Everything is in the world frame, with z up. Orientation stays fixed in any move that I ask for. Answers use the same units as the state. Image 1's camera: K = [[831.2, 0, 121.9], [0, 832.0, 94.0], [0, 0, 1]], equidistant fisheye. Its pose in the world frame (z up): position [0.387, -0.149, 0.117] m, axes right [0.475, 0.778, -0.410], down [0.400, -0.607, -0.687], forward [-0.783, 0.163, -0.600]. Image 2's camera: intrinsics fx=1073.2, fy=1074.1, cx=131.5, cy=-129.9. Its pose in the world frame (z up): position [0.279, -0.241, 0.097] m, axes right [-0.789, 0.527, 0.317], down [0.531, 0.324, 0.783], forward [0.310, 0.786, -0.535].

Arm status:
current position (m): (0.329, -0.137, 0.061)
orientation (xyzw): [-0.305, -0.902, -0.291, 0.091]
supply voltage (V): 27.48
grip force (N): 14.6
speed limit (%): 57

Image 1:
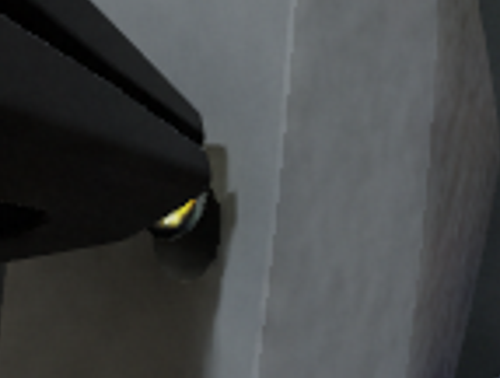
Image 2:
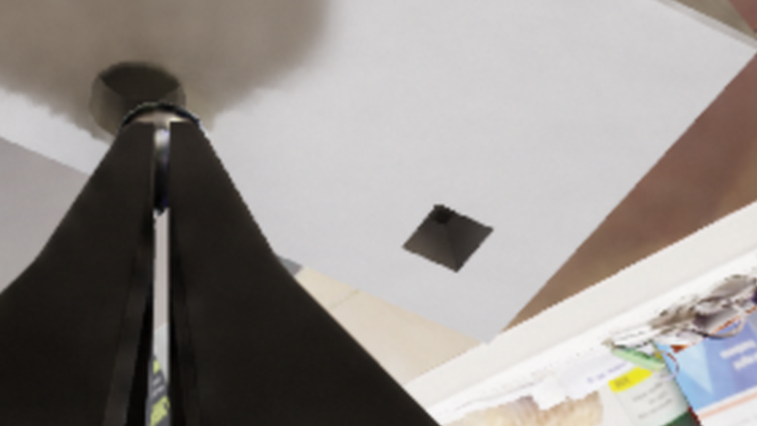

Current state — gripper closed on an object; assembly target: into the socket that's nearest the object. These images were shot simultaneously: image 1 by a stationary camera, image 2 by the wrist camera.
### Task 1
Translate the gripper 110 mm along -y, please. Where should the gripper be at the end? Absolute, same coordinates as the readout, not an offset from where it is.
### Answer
(0.329, -0.247, 0.061)

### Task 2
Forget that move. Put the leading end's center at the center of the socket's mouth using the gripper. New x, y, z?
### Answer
(0.330, -0.139, 0.057)
